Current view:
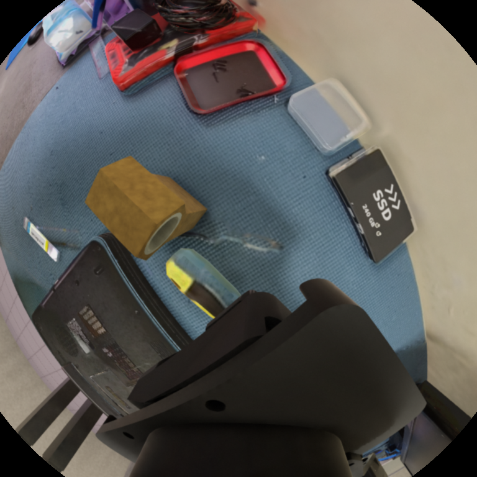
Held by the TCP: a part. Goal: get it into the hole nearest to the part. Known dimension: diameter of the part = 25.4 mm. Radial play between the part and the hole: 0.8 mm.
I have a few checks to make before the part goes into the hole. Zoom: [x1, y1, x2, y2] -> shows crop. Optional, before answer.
[130, 200, 260, 330]
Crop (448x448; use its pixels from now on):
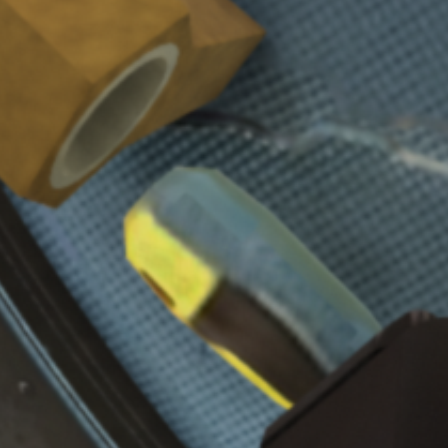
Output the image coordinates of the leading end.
[147, 190]
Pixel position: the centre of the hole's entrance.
[115, 117]
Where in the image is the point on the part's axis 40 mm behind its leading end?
[310, 346]
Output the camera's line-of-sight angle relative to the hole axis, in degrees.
76°
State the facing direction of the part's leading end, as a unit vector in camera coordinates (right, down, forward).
[-0.72, -0.69, -0.04]
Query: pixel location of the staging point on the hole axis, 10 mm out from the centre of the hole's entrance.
[158, 155]
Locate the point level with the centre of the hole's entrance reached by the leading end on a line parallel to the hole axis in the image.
[99, 146]
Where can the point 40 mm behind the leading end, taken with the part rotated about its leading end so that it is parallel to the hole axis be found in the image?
[320, 335]
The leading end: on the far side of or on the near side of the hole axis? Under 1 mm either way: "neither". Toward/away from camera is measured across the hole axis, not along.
Far side
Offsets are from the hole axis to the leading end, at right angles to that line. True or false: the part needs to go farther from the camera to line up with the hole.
False
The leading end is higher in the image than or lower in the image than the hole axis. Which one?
Lower
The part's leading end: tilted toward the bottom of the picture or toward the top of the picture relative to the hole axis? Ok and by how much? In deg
Up, 4°
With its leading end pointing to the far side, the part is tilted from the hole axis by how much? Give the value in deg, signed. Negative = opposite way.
-1
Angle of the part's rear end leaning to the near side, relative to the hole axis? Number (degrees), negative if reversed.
-1
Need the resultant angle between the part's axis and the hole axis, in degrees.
4°
